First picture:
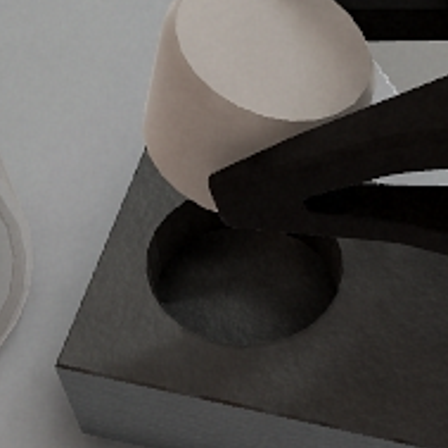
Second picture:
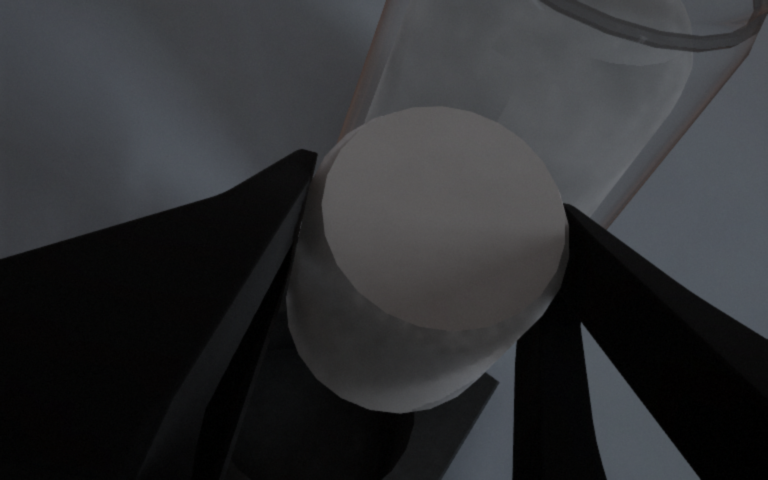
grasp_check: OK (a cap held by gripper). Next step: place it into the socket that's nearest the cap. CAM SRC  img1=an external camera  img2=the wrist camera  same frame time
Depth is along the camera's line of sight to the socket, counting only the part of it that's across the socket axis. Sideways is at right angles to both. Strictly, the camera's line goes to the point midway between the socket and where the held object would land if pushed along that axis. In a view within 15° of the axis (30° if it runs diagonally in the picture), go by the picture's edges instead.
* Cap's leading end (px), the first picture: (242, 139)
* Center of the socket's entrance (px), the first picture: (245, 261)
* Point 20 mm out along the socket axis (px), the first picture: (243, 211)
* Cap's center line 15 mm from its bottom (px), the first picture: (260, 92)
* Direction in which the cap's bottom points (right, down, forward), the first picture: [-0.35, 0.47, 0.81]
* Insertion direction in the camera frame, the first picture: [-0.12, 0.52, 0.85]
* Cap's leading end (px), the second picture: (398, 299)
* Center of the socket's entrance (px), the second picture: (317, 396)
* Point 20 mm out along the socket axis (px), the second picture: (343, 345)
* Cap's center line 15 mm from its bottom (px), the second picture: (420, 259)
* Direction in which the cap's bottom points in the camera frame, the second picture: [-0.19, 0.46, 0.87]
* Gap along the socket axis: 0.038 m
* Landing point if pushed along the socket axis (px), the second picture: (338, 406)
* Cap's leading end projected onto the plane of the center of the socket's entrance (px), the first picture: (246, 244)

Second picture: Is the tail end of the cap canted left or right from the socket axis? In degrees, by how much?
1 degree left

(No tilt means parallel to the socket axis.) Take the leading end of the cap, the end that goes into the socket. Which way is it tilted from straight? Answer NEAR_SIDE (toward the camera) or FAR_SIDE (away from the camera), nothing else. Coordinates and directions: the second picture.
FAR_SIDE

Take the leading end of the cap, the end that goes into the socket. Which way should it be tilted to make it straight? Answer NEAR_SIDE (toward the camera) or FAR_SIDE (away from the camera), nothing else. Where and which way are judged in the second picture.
NEAR_SIDE

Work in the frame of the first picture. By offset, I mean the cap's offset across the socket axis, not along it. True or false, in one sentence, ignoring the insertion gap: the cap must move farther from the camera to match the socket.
False, it must not move farther from the camera.

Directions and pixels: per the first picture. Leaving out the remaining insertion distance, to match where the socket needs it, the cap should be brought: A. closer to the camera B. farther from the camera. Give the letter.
A
